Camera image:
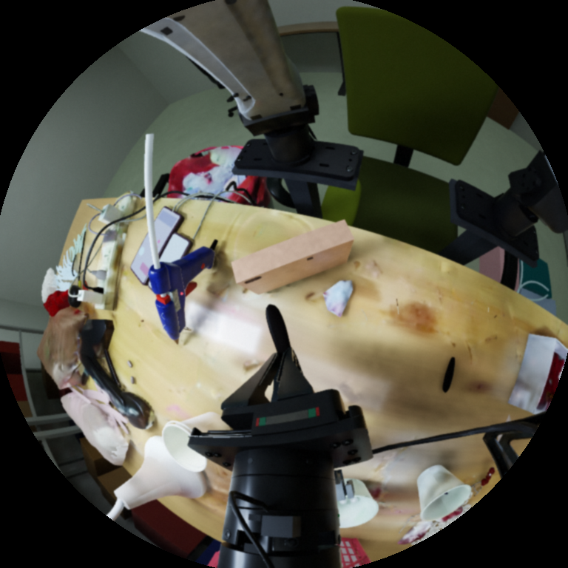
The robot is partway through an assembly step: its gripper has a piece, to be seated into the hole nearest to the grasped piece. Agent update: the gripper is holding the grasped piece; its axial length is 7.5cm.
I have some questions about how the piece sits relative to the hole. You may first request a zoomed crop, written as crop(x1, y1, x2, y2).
crop(190, 270, 310, 390)
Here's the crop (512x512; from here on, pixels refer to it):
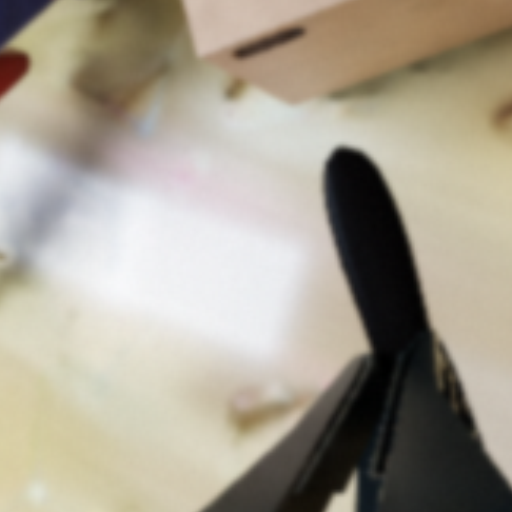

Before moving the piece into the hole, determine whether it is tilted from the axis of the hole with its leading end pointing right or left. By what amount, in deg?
1° right

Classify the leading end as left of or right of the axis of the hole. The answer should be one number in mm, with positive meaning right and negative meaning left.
9.0

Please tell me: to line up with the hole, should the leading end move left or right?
left
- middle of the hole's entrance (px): (268, 43)
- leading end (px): (341, 147)
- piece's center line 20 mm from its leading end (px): (367, 234)
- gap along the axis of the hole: 27.8 mm
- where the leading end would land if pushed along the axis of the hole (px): (306, 32)
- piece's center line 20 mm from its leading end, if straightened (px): (369, 234)
